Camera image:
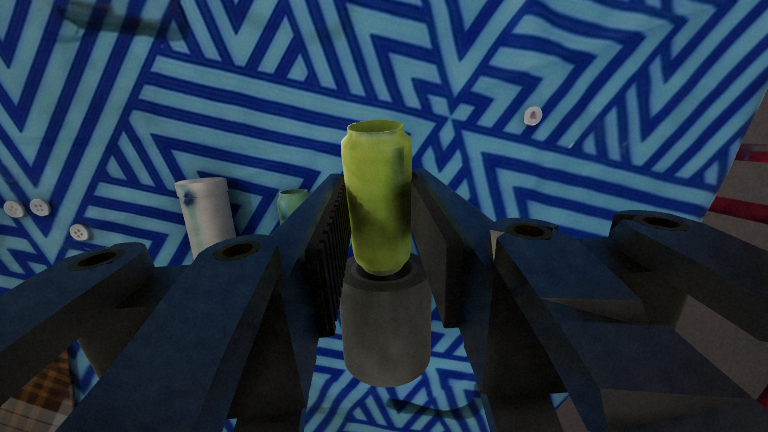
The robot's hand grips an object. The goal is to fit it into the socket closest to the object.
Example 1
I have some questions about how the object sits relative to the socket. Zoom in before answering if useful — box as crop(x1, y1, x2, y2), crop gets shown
crop(280, 120, 510, 350)
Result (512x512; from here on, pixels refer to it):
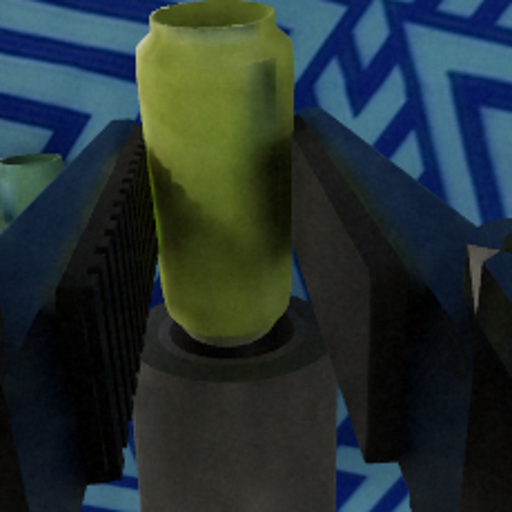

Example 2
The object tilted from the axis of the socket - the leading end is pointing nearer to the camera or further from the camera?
Further

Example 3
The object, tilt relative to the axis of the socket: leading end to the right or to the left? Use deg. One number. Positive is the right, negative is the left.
1

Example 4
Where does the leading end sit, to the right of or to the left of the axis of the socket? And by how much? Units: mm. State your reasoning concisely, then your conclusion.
Leading end at [228, 313], socket at [232, 328]
Gap along the axis ≈ 4.3 mm
Pushed straight in, it lands at [229, 333]
Its miss has a component of 3.3 px to the left
Scale that way ≈ 5.13 px/mm
Offset = 3.3 / 5.13 = 0.6 mm
Answer: 0.6 mm left

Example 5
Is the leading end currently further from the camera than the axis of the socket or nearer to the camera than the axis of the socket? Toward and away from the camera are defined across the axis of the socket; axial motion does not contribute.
Nearer

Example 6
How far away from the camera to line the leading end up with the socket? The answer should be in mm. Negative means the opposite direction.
2.5

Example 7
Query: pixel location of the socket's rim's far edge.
[231, 302]

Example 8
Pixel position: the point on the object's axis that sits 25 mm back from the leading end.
[222, 199]

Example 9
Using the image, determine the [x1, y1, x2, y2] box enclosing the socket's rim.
[169, 302, 294, 359]

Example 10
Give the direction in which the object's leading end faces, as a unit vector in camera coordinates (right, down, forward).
[0.04, 0.86, 0.51]

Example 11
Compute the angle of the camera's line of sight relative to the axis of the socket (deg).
64

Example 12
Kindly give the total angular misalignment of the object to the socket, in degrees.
15
